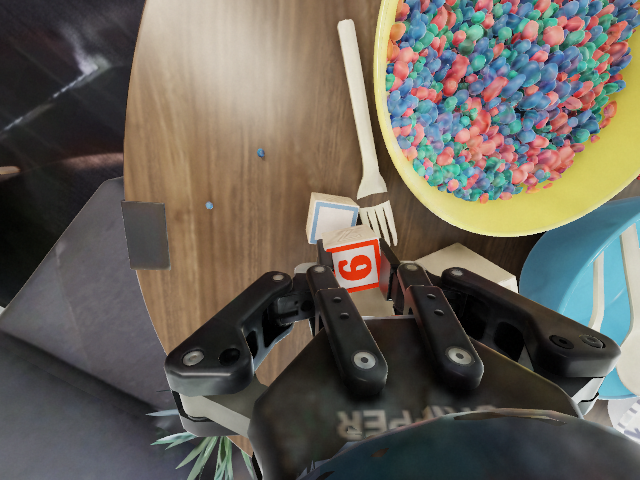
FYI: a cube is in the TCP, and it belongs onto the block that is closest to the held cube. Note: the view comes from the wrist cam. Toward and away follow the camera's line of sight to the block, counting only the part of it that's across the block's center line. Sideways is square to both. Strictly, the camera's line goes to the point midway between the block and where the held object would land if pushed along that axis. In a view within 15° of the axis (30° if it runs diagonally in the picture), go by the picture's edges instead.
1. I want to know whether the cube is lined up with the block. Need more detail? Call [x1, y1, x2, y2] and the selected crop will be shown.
[260, 160, 410, 310]
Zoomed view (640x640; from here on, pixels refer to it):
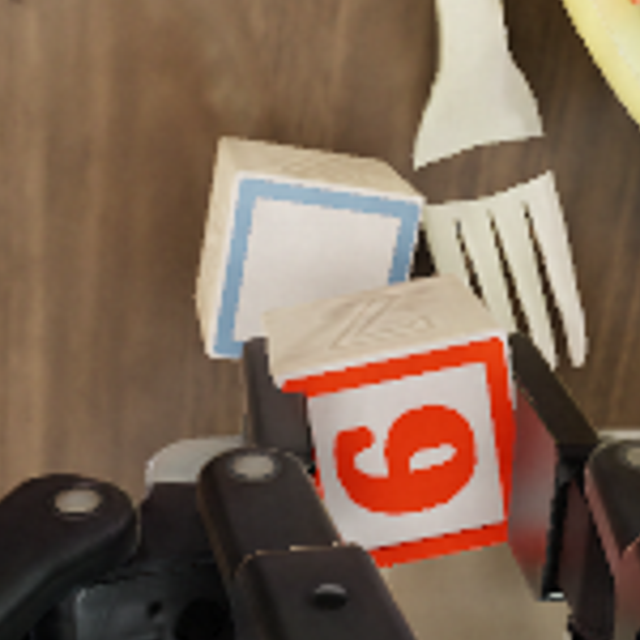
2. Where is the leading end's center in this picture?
(373, 383)
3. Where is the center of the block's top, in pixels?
(316, 280)
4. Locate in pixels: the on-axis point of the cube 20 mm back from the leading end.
(395, 432)
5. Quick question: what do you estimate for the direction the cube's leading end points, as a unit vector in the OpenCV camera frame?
[-0.06, -0.30, 0.95]
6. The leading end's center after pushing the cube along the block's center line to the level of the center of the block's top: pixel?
(362, 365)
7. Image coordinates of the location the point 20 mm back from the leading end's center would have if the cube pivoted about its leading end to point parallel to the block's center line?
(404, 437)
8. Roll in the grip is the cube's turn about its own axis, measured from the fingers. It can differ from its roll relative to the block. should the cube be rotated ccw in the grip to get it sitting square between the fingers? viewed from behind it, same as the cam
no
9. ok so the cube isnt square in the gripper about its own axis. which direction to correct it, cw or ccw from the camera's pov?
cw
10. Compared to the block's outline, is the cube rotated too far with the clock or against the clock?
against
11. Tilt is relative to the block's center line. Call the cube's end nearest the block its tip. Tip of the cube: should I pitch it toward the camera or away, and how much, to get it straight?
Toward, 4°
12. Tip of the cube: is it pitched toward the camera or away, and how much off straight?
Away, 4°
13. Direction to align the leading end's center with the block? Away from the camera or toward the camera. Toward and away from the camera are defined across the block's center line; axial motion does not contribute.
toward
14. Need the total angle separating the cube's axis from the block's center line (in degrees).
4 degrees
